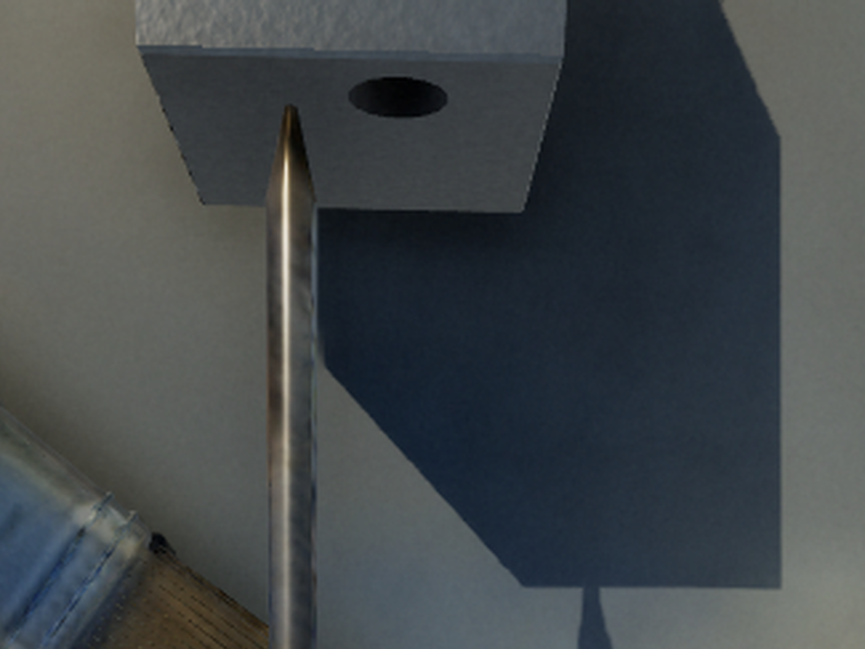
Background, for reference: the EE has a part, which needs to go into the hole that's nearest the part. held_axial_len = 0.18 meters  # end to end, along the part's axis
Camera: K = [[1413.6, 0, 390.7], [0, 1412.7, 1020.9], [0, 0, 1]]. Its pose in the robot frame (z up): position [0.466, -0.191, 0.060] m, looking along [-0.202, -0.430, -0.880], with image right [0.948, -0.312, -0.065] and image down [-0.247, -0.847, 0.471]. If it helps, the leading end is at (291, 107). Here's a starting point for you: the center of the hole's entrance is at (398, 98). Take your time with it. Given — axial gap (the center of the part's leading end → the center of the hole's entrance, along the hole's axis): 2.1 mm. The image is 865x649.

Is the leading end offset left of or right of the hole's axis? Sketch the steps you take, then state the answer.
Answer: Leading end at (291, 107), hole at (398, 98)
Gap along the axis ≈ 2.1 mm
Pushed straight in, it lands at (291, 81)
Its miss has a component of 107.2 px left
Scale that way ≈ 11.12 px/mm
Offset = 107.2 / 11.12 = 9.6 mm
=> left
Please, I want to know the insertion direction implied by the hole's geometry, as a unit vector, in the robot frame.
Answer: [0.31, 0.92, -0.25]
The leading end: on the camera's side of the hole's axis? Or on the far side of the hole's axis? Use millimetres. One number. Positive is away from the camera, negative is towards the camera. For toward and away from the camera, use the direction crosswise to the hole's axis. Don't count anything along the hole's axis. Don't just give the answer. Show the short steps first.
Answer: Leading end at (291, 107), hole at (398, 98)
Gap along the axis ≈ 2.1 mm
Pushed straight in, it lands at (291, 81)
Its miss has a component of 12.4 px towards the camera
Scale that way ≈ 4.51 px/mm
Offset = 12.4 / 4.51 = 2.7 mm
=> -2.7
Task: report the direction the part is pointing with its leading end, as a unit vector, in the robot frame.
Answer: [0.30, 0.91, -0.28]
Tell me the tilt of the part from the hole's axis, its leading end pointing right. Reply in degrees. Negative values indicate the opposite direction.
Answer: 0
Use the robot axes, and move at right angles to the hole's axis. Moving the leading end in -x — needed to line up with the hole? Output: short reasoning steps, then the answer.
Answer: Move right ≈ 9.6 mm, along [0.94, -0.34, -0.09]
Move away from the camera ≈ 2.8 mm, along [-0.17, -0.21, -0.96]
x: 9.6 × 0.94 + 2.8 × -0.17 = 8.5 mm
=> no
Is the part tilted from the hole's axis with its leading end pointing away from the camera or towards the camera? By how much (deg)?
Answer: away, 1°
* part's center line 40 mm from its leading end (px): (289, 574)
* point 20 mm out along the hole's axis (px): (392, 336)
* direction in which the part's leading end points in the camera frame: [0.02, -0.98, -0.21]
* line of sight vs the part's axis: 69°
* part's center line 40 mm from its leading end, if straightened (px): (288, 575)
